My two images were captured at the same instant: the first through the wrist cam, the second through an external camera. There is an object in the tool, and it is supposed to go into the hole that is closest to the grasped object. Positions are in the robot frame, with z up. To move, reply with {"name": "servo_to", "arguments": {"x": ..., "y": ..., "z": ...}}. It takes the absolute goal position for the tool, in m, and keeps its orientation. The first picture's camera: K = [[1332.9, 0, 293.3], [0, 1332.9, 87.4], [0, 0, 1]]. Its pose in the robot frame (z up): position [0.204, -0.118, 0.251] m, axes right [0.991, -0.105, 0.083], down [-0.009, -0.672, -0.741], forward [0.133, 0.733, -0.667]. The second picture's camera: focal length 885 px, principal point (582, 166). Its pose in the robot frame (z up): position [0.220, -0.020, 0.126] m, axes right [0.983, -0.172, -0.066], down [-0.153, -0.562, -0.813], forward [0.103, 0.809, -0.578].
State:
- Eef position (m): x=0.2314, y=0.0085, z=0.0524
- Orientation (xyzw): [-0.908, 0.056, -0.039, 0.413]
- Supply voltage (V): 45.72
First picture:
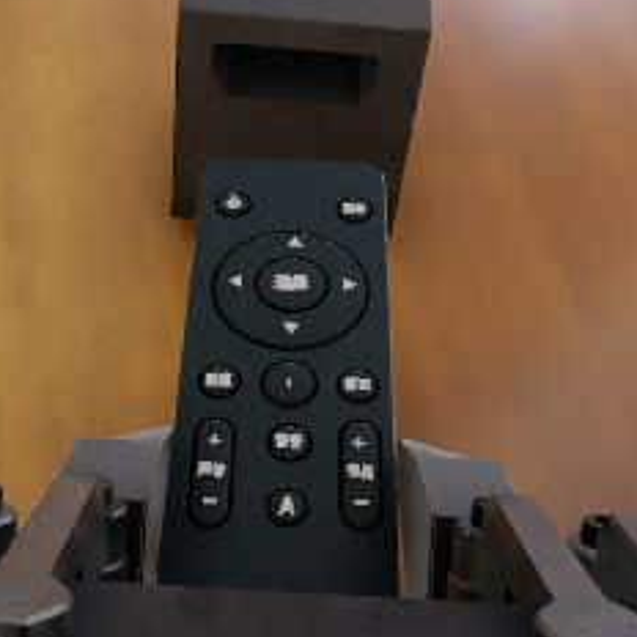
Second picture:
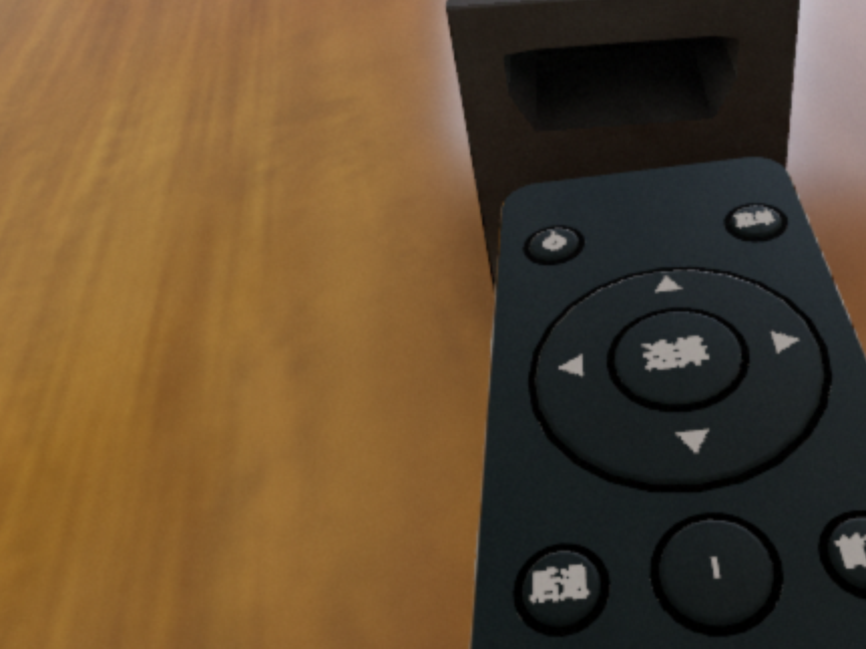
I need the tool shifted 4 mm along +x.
{"name": "servo_to", "arguments": {"x": 0.2354, "y": 0.0085, "z": 0.0524}}
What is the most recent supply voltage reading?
45.72 V
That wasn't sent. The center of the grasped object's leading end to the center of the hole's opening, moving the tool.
{"name": "servo_to", "arguments": {"x": 0.2355, "y": 0.0425, "z": 0.0526}}
